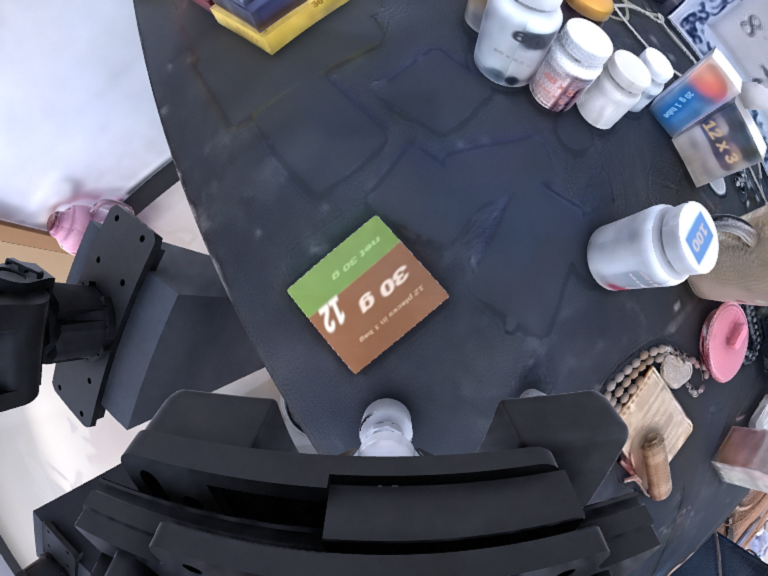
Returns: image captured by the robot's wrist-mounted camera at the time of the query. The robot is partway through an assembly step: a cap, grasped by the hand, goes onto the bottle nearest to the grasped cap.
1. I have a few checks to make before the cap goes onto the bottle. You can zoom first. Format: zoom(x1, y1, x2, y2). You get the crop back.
zoom(350, 390, 480, 520)
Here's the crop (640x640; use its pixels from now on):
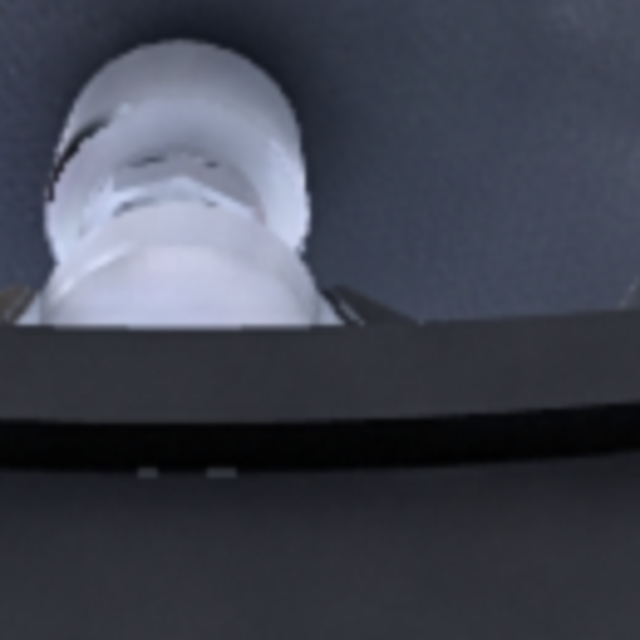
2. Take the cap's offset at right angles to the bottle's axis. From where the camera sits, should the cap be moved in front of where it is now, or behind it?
behind
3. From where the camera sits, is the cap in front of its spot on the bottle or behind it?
in front
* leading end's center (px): [181, 322]
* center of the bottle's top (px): [172, 264]
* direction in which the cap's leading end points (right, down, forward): [0.01, 0.03, 1.00]
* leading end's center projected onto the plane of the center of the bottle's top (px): [184, 221]
